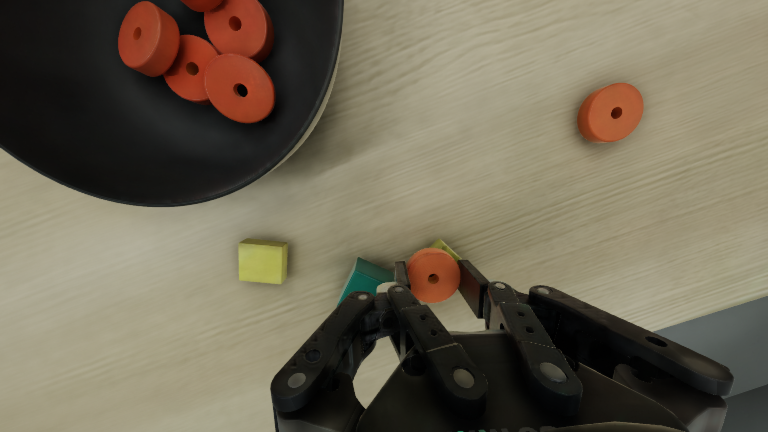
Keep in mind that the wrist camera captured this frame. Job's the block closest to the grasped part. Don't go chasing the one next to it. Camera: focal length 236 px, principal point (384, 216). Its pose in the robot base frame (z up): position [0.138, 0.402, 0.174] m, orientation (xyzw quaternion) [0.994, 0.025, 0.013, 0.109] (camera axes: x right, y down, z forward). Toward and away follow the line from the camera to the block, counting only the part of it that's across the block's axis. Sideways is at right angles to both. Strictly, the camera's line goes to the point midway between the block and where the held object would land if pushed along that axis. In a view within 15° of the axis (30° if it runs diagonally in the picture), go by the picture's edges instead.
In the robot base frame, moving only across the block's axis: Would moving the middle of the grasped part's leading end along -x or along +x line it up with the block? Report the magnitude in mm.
+x, 10.7 mm
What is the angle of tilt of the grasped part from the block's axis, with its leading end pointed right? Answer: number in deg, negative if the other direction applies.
-1
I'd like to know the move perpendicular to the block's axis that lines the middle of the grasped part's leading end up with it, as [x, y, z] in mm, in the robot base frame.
[10.7, -2.3, 0.0]
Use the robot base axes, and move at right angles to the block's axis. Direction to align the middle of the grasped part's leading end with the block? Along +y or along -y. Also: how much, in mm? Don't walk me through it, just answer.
-y, 2.3 mm
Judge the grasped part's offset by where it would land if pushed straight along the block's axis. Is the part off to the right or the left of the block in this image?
The left
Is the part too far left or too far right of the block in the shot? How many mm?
Left, 7.9 mm
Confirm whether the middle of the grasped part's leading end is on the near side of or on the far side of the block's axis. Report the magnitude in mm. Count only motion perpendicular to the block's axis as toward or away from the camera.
Near side, 7.6 mm
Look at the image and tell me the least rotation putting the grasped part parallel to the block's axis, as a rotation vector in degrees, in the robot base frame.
[1, 0, 0]
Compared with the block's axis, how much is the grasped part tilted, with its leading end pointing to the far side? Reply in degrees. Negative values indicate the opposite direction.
1
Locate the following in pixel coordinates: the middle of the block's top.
(443, 273)
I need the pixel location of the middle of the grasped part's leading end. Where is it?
(430, 272)
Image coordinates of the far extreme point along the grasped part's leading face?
(441, 293)
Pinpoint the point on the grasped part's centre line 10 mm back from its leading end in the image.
(433, 278)
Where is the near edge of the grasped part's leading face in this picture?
(418, 250)
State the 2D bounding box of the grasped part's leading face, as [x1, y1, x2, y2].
[404, 247, 456, 295]
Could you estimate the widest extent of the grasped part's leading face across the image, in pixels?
52 px
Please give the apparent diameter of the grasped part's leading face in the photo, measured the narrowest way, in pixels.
48 px
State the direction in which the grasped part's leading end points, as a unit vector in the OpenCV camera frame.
[-0.02, -0.19, 0.98]
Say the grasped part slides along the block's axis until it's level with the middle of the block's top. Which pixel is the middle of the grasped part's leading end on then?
(429, 269)
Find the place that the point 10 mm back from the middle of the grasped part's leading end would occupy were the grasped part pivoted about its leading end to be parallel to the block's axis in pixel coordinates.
(433, 278)
